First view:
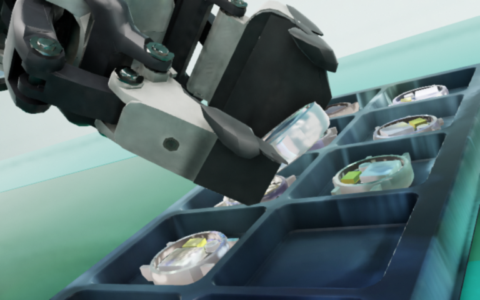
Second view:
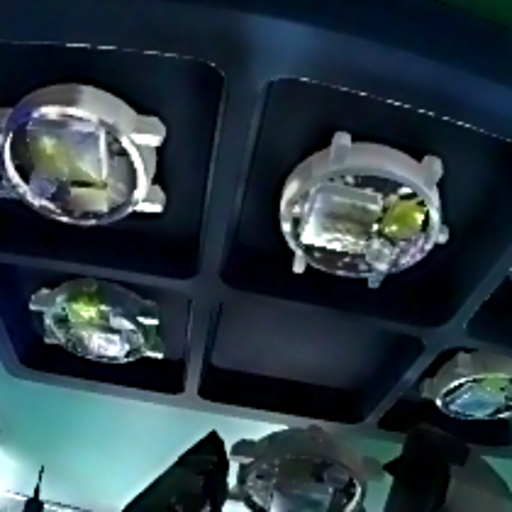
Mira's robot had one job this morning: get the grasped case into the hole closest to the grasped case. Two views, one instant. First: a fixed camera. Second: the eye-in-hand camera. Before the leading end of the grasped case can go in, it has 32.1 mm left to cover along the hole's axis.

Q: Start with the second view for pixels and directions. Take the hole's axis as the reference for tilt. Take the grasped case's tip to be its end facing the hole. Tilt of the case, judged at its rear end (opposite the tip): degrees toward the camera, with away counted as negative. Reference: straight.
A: 21°
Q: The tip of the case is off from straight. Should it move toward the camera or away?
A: toward
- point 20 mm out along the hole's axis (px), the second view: (296, 430)
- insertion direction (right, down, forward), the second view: [0.09, -0.88, 0.47]
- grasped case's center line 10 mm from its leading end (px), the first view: (274, 133)
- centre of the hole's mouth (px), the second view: (300, 373)
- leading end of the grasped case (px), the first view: (291, 154)
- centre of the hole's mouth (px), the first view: (317, 236)
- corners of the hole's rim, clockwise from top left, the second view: (215, 297), (432, 340), (359, 425), (197, 398)
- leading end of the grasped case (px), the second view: (302, 468)
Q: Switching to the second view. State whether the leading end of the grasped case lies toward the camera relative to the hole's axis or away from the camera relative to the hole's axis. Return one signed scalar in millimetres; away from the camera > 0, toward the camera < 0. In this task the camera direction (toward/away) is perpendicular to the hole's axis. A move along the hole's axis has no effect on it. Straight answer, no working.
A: -0.3
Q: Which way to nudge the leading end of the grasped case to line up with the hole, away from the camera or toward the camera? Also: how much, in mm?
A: away, 0.3 mm
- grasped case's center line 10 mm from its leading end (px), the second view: (301, 495)
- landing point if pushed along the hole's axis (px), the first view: (317, 233)
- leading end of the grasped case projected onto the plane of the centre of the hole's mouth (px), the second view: (309, 373)
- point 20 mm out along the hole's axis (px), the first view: (300, 187)
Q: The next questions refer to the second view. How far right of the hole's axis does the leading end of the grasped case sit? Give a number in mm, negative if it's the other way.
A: +2.8
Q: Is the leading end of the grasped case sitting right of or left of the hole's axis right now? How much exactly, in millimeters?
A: right, 2.8 mm
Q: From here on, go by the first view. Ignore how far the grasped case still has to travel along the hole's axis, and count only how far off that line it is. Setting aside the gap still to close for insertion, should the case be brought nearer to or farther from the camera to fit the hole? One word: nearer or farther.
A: nearer
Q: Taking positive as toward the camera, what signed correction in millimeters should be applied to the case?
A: +2.8 mm
